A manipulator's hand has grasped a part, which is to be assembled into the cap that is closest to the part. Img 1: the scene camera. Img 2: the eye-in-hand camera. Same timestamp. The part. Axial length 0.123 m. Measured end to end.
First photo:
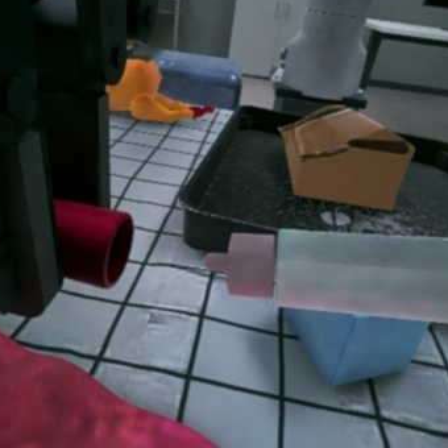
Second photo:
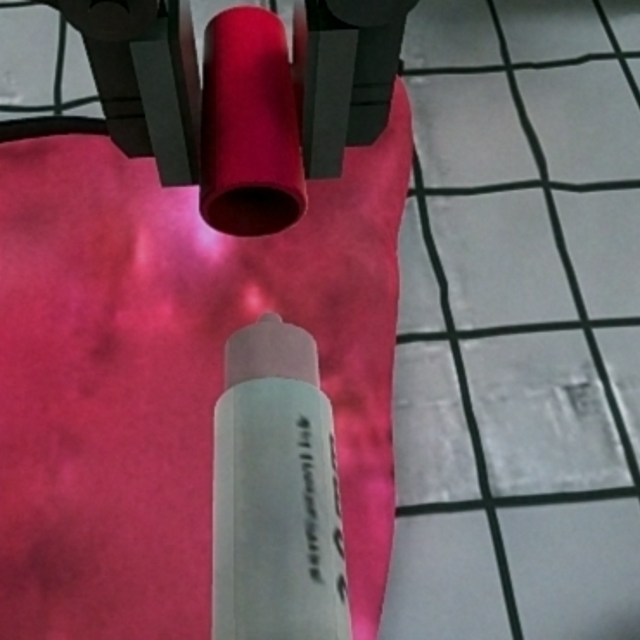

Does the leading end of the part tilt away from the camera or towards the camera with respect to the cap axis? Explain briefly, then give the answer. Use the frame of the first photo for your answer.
If it were straight, the part would be seen about 85° from end-on
It's seen about 77° from end-on
Its tail end leans 85 - 77 = 8° towards the camera, so its leading end points away from the camera
Answer: away
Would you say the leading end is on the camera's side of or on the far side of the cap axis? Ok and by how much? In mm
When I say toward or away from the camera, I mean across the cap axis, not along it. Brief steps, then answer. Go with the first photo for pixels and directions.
The first photo: leading end at [203, 261], cap at [120, 250]
The second photo: leading end at [269, 314], cap at [253, 211]
Let g be the gap along the axis, d the offset away from the first photo's camera, and s the offset downward in the first photo
s ≈ -1.7 mm
In the first photo it looks 17.0 mm out along the axis: 0.95 g + 0.3 d = 17.0
In the second photo it looks 1.5 mm across the axis (right is positive): 0.74 d - 0.67 s = 1.5
Solving: g = 17.7 mm, d = 0.5 mm
Answer: 0.5 mm to the far side
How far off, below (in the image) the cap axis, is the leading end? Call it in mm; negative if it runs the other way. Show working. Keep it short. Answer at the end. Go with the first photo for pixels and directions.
Leading end at [203, 261], cap at [120, 250]
Gap along the axis ≈ 17.7 mm
Pushed straight in, it lands at [123, 243]
Its miss has a component of 8.2 px up in the image
Scale that way ≈ 4.8 px/mm
Offset = 8.2 / 4.8 = 1.7 mm
Answer: -1.7
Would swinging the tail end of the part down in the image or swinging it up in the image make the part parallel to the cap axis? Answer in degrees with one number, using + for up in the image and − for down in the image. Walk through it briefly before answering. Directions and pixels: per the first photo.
Leading end at [203, 261]
30 mm back along its center line: [355, 272]
If it were straight, that would be at [348, 293]
The difference has a component of 21.5 px up in the image
At about 5.2 px/mm, that's 21.5 / 5.2 = 4.1 mm
Its tail end leans asin(4.1 / 30) = 8° that way, so its leading end points down in the image
Answer: -8
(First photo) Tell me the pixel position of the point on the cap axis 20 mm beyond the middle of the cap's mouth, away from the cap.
[212, 271]
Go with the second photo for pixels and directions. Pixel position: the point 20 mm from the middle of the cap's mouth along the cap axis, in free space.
[259, 332]
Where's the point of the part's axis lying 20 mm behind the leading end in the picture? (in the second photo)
[274, 440]
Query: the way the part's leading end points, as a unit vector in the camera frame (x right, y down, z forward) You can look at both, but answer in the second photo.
[0.01, -0.73, 0.68]
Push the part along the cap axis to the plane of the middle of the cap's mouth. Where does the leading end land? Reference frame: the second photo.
[263, 207]
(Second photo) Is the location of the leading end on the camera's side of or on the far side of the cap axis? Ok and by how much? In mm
0.9 mm to the camera's side
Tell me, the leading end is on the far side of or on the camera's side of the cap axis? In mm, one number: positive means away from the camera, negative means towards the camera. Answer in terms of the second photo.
-0.9
